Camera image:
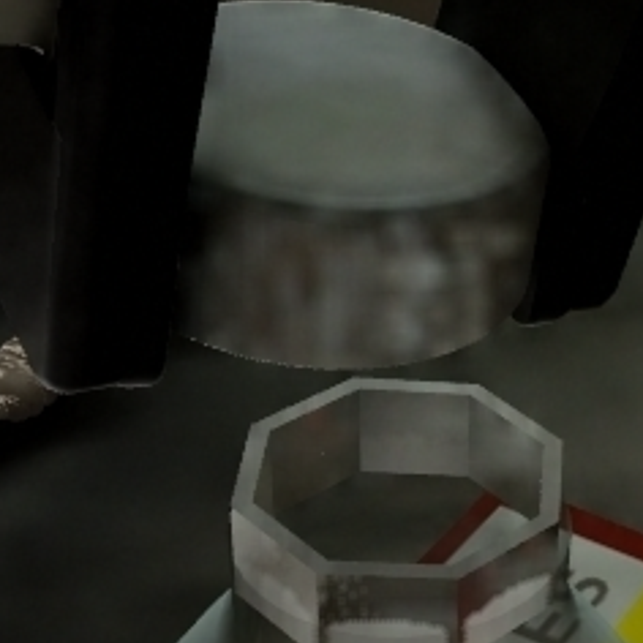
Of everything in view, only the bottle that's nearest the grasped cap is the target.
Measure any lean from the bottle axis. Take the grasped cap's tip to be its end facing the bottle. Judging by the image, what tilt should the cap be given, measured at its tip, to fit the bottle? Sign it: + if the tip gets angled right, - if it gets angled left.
6°

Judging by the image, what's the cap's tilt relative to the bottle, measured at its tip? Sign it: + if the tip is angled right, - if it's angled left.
-6°

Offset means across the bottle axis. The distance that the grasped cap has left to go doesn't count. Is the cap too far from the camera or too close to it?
Too far from the camera, by 5 mm.

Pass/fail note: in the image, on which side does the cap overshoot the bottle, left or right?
Left

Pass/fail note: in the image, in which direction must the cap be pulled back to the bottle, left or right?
Right
